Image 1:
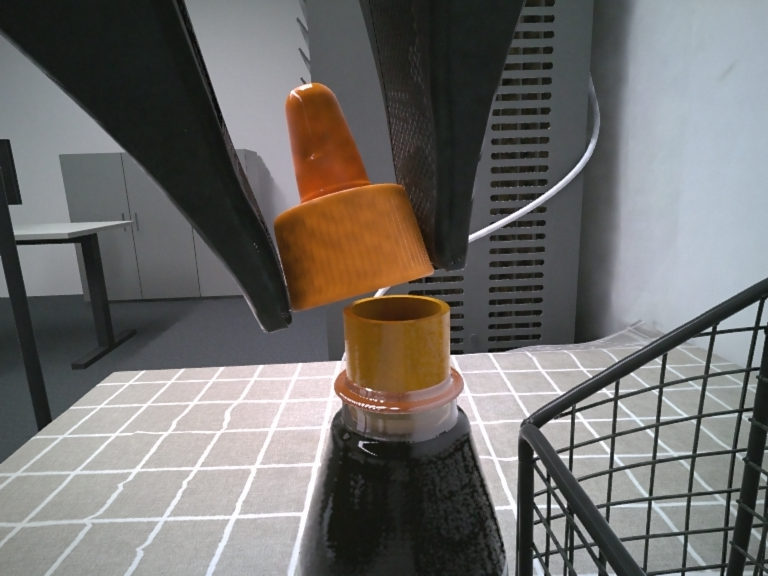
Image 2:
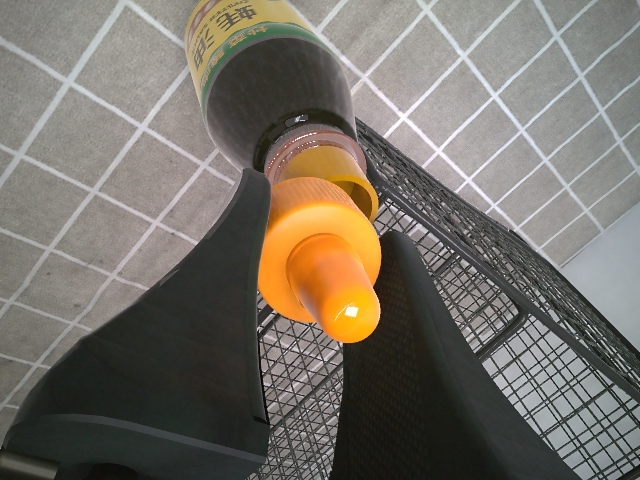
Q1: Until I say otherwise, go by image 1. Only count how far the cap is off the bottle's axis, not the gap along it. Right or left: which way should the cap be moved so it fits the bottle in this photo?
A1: right

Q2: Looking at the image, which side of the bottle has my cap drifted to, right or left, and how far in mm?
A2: Left, 7 mm

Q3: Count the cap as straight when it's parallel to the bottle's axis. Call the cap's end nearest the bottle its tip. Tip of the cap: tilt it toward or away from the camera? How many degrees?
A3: Away, 12.4°

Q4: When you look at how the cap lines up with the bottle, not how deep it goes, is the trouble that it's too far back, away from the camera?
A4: No

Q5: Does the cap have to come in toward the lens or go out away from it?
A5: out

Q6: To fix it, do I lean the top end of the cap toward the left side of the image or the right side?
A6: Right side
